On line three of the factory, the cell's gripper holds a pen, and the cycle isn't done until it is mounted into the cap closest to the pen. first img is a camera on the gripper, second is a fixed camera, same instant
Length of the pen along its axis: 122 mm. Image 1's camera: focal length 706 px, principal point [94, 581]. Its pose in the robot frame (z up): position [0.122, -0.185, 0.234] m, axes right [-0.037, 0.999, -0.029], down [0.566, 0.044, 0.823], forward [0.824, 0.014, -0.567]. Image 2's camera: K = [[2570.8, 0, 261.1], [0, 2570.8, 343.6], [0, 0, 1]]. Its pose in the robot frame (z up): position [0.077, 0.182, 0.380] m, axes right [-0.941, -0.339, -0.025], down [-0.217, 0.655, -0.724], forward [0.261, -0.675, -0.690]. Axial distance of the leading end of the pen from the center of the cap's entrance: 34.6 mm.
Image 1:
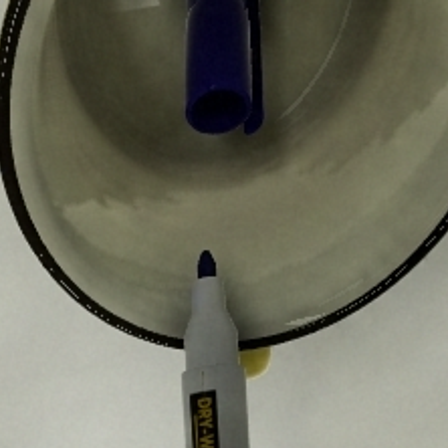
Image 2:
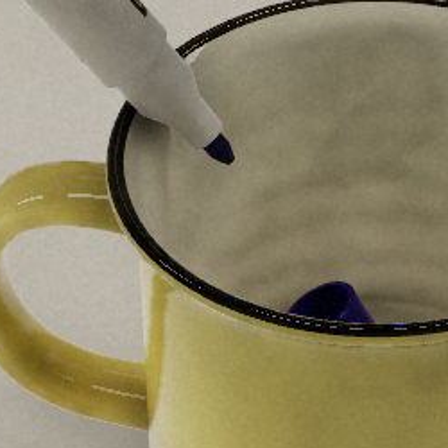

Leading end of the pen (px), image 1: [205, 250]
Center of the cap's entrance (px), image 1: [218, 111]
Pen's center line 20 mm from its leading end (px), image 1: [210, 336]
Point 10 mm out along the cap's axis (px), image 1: [218, 150]
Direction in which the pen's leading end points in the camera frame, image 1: [-0.07, -1.00, -0.04]
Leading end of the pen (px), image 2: [232, 162]
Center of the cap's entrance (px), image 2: [318, 308]
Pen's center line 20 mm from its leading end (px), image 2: [164, 89]
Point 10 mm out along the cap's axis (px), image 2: [292, 270]
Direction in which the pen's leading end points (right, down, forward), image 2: [0.61, 0.63, 0.47]
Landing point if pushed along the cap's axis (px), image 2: [321, 297]
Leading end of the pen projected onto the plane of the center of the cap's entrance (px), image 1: [204, 112]
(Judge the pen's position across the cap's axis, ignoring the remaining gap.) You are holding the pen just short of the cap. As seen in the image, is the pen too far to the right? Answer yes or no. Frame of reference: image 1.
No
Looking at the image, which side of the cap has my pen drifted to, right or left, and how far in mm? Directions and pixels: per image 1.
Left, 3.3 mm
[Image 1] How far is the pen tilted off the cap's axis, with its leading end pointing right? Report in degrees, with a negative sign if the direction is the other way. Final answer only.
-3
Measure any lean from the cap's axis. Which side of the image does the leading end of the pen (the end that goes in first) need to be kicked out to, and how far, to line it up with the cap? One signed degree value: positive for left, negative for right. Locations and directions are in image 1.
-3°
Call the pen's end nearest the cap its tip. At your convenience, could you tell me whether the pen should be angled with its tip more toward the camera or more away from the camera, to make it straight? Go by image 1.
Away
